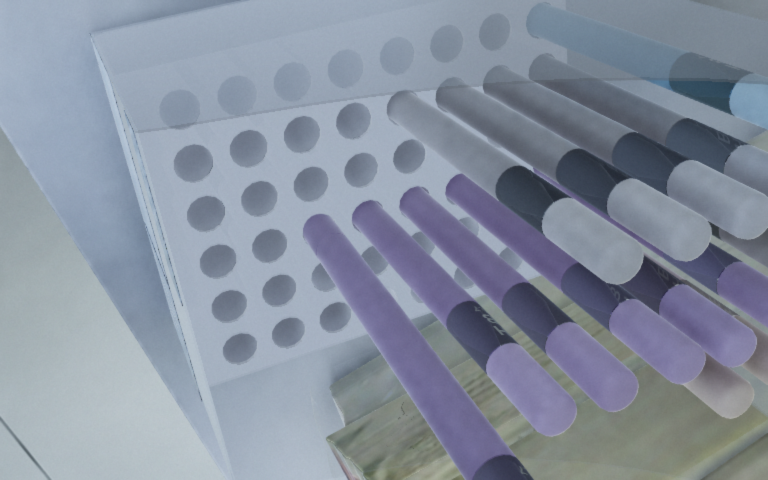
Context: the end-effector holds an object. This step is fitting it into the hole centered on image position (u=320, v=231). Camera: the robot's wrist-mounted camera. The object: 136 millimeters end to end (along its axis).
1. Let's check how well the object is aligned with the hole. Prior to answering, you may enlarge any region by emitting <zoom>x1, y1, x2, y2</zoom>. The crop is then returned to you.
<zoom>270, 150, 410, 290</zoom>
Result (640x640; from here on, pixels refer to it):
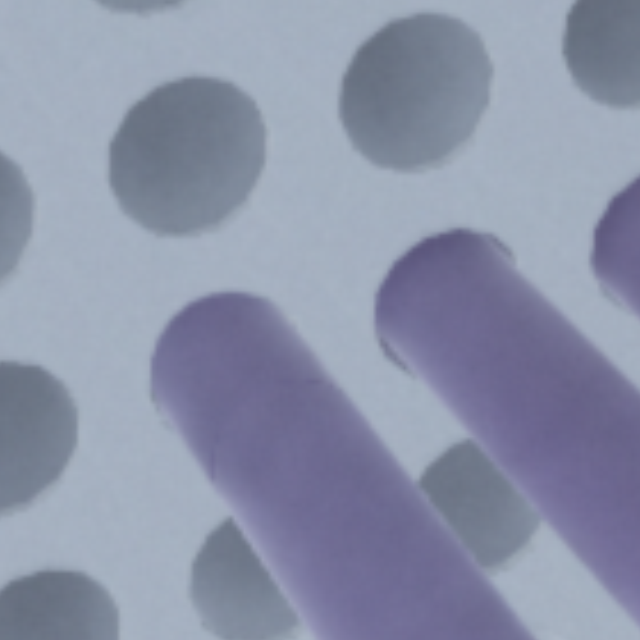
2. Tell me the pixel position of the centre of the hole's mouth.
(230,372)
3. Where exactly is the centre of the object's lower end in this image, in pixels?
(218,354)
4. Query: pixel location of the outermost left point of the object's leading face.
(143,366)
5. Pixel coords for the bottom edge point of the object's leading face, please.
(221,424)
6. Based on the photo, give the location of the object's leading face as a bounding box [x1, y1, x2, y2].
[143, 282, 292, 425]
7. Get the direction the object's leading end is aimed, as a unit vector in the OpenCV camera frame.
[-0.35, -0.41, 0.84]
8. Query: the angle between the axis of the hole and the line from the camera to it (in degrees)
30°
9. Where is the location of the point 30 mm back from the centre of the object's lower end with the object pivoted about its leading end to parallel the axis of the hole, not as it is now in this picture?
(410,597)
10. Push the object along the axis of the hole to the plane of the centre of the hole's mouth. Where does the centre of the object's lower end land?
(170,294)
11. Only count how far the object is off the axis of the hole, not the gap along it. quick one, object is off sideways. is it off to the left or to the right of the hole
to the left
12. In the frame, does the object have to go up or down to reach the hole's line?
It has to go down in the frame.
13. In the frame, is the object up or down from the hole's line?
It's up from the line in the frame.
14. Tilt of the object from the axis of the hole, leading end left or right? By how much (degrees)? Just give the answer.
right, 1°
